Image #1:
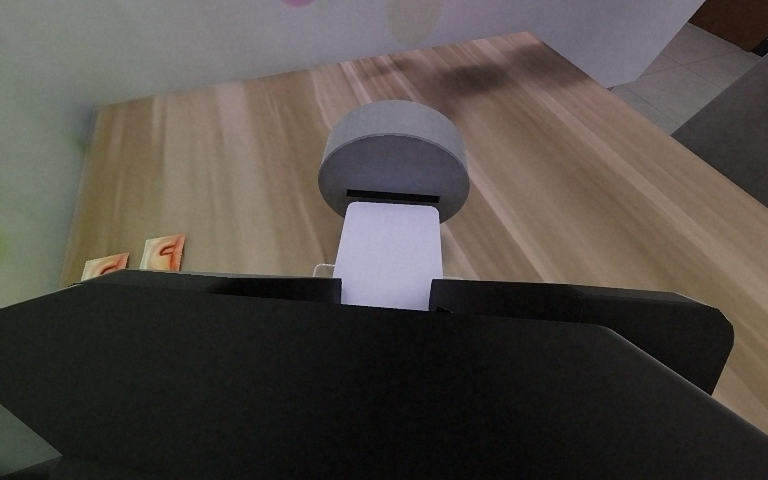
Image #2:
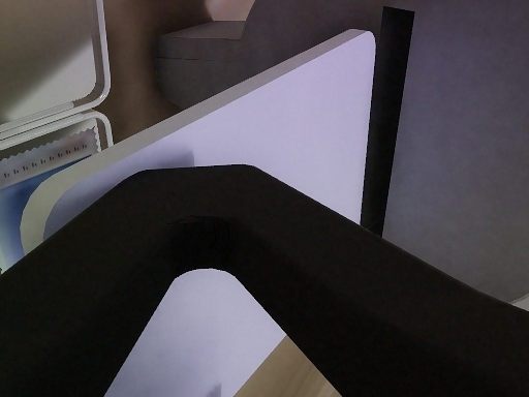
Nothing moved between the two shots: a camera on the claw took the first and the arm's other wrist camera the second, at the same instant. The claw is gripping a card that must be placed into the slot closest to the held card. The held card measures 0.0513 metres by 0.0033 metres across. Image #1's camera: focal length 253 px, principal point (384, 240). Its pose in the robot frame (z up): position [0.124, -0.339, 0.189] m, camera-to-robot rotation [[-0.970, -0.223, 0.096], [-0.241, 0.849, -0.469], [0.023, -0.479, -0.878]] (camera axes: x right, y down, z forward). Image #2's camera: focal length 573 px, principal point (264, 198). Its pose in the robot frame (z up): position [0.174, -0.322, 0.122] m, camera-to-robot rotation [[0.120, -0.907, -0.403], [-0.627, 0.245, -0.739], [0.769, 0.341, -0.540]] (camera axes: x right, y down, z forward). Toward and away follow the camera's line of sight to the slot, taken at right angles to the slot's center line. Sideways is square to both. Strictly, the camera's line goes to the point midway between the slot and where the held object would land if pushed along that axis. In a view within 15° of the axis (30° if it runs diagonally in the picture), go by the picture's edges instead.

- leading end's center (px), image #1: (393, 205)
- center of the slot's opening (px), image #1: (392, 196)
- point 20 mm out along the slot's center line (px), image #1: (390, 225)
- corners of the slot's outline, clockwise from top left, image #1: (345, 189), (440, 196), (438, 203), (346, 196)
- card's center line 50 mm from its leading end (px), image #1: (387, 285)
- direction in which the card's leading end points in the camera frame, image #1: [0.08, -0.81, 0.58]
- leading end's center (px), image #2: (359, 150)
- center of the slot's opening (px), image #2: (381, 141)
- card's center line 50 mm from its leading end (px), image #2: (211, 276)
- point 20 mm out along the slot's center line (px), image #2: (327, 176)
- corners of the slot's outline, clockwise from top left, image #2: (383, 5), (415, 11), (379, 251), (355, 240)
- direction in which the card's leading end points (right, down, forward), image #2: [0.55, -0.43, 0.72]
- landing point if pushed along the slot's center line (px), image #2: (371, 141)
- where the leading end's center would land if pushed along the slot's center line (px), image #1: (393, 198)
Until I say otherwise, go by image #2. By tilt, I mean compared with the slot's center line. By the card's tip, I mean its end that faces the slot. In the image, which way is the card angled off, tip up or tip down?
Tip up
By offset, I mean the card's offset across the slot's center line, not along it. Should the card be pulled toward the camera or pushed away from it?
pulled
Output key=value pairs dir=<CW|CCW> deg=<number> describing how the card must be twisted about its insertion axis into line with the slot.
dir=CW deg=2
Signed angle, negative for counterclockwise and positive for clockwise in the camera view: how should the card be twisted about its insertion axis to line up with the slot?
2°
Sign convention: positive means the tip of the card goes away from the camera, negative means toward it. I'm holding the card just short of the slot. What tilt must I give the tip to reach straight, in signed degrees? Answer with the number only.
-5
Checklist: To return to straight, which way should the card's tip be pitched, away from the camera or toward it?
The tip should be pitched 5° toward the camera.
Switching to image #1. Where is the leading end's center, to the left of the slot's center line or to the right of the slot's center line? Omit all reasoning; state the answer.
right
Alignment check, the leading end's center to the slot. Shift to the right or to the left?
left
